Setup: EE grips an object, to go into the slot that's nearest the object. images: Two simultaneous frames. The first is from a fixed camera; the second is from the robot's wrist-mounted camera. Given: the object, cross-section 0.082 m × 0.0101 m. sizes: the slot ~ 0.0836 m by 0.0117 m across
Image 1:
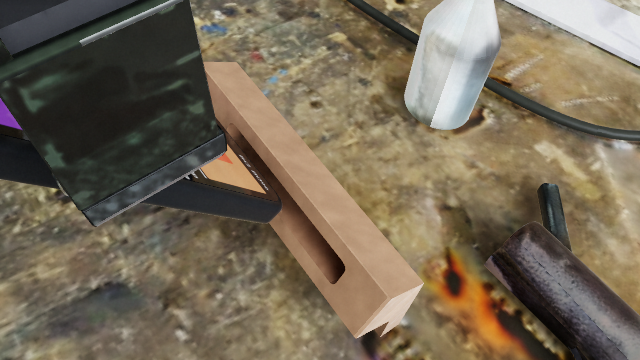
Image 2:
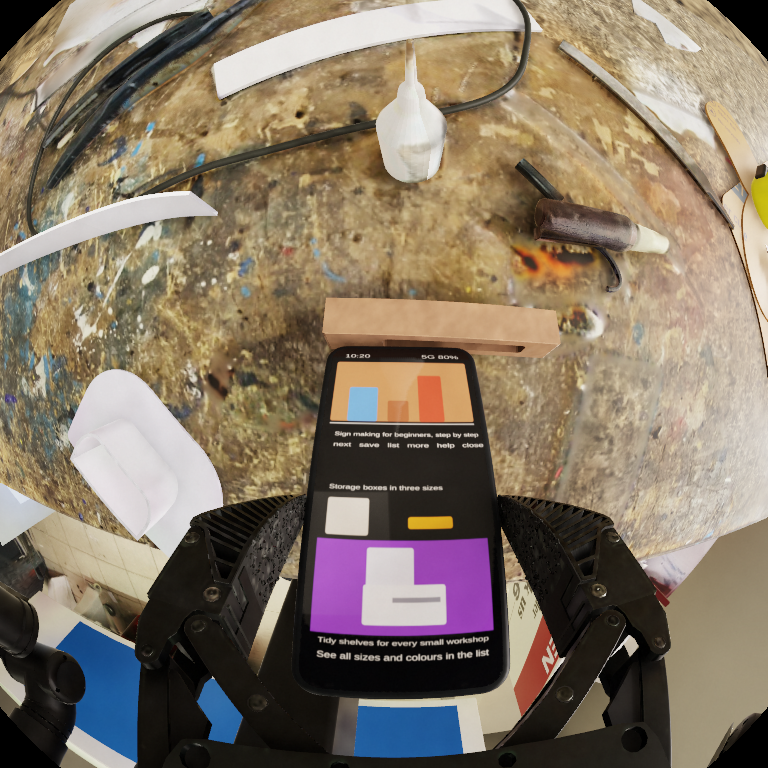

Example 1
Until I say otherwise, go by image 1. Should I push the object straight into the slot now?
No. Swing the object's rear end 14° down in the image and 20° away from the camera, pivoting on its leading end. Move the object 23.0 mm down in the image and 21.5 mm toward the camera. Then push it straight in.
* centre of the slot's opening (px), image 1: (279, 198)
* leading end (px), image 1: (230, 150)
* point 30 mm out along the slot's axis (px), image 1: (219, 211)
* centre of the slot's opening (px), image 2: (455, 345)
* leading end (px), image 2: (400, 350)
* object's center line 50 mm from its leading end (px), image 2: (402, 426)
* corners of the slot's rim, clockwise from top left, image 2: (382, 339), (526, 346), (519, 352), (382, 346)
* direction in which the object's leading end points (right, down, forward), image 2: [0.02, -0.78, 0.62]
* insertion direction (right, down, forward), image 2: [0.04, -0.97, 0.25]
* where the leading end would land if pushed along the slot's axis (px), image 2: (401, 344)
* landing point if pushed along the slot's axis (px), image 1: (236, 149)
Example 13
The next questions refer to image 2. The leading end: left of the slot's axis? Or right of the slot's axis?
left
